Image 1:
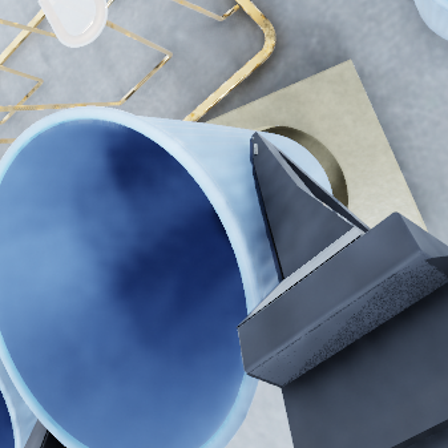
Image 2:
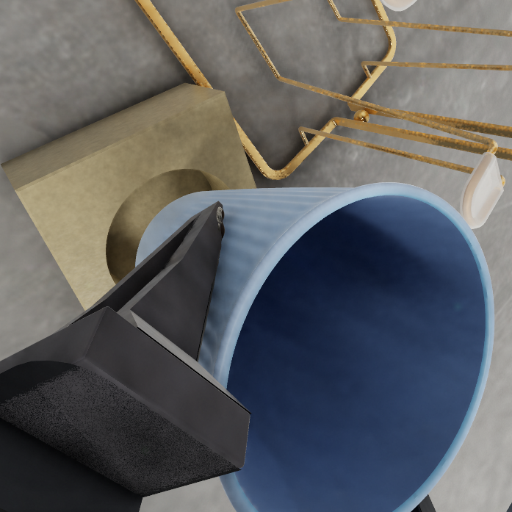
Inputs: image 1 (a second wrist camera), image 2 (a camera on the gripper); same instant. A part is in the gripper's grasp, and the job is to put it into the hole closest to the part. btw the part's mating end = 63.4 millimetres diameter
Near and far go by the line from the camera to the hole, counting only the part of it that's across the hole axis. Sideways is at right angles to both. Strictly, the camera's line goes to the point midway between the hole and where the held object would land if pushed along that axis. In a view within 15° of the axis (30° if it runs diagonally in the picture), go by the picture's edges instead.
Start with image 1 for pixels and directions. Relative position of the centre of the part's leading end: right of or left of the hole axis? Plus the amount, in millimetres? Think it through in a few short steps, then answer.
Leading end at (267, 199), hole at (275, 195)
Gap along the axis ≈ 21.2 mm
Pushed straight in, it lands at (277, 192)
Its miss has a component of 2.2 px right
Scale that way ≈ 2.14 px/mm
Offset = 2.2 / 2.14 = 1.0 mm
=> right, 1.0 mm

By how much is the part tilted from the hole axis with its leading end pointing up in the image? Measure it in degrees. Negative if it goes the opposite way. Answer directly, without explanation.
4

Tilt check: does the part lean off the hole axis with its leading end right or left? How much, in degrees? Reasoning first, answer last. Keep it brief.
Leading end at (267, 199)
50 mm back along its center line: (210, 228)
If it were straight, that would be at (233, 221)
The difference has a component of 23.6 px left
At about 2.9 px/mm, that's 23.6 / 2.9 = 8.1 mm
Its back end leans asin(8.1 / 50) = 9° that way, so its leading end points right
=> right, 9 degrees
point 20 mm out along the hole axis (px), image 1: (265, 201)
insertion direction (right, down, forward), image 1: [0.37, 0.03, 0.93]
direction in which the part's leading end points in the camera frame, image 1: [0.52, -0.03, 0.86]
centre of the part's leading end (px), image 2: (202, 258)
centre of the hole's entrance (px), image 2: (179, 238)
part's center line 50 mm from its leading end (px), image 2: (261, 293)
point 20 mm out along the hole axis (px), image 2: (198, 255)
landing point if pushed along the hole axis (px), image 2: (181, 240)
